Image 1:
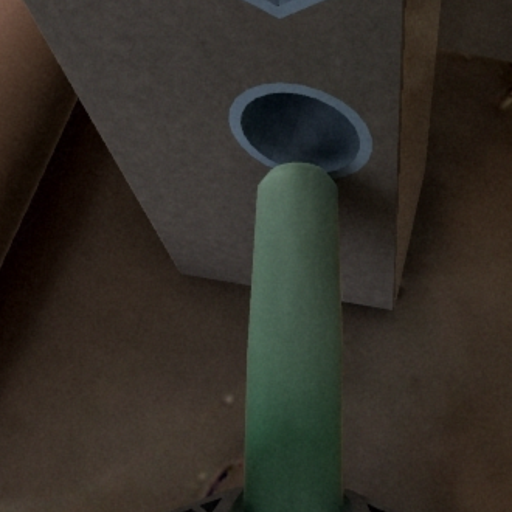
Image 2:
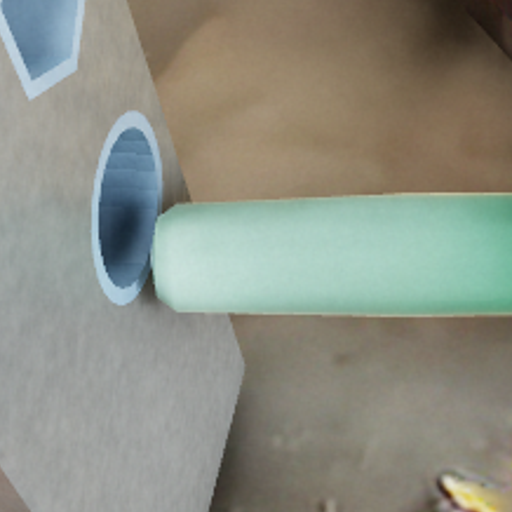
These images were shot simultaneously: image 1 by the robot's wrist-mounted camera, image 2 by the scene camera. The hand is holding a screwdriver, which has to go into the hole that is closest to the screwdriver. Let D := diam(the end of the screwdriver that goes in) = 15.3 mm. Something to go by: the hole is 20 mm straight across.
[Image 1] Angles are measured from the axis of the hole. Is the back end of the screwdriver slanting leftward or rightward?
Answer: It slants rightward.
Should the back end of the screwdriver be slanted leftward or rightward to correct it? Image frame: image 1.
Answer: It should be slanted leftward.
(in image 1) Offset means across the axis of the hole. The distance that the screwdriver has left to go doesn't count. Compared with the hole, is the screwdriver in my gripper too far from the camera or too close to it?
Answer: It's too far from the camera.
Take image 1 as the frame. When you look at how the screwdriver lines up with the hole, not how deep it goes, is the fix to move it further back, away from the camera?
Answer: No
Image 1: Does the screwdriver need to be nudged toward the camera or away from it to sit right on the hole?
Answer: Toward it
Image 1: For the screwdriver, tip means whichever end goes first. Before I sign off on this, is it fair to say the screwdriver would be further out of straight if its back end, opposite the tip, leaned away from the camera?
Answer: Yes
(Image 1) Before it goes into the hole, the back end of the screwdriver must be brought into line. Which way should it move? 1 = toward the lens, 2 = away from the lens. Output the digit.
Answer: 1
